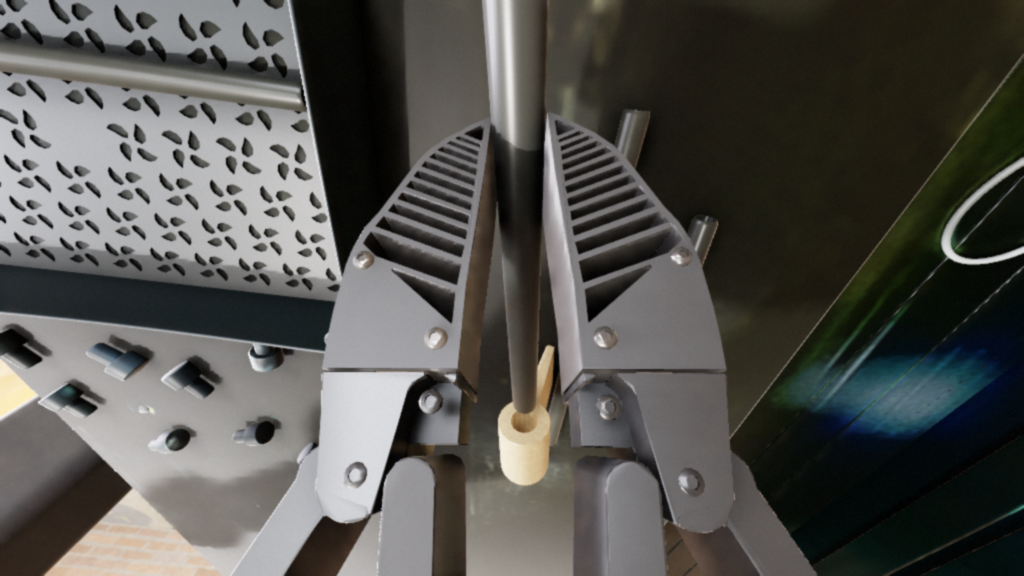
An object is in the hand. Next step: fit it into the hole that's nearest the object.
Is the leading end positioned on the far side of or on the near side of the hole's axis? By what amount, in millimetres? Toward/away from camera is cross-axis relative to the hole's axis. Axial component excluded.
Far side, 0.2 mm
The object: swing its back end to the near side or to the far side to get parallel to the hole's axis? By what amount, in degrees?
Far side, 12°
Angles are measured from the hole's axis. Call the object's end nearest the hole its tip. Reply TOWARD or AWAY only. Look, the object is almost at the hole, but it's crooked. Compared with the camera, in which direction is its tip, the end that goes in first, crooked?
AWAY
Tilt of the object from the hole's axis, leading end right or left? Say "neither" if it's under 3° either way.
neither
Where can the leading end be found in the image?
(524, 403)
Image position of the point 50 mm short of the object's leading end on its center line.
(523, 352)
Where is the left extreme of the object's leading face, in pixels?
(513, 403)
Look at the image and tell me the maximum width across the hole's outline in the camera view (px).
27 px
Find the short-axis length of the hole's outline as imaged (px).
23 px
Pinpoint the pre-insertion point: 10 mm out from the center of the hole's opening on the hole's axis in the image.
(524, 409)
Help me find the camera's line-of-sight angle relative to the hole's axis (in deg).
36°
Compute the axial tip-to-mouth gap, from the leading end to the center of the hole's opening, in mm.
14.6 mm
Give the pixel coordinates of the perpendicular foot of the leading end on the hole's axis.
(524, 404)
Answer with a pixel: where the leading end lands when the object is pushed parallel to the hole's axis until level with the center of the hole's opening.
(524, 420)
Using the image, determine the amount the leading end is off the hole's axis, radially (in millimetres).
0.4 mm
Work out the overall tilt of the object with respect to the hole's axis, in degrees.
12°
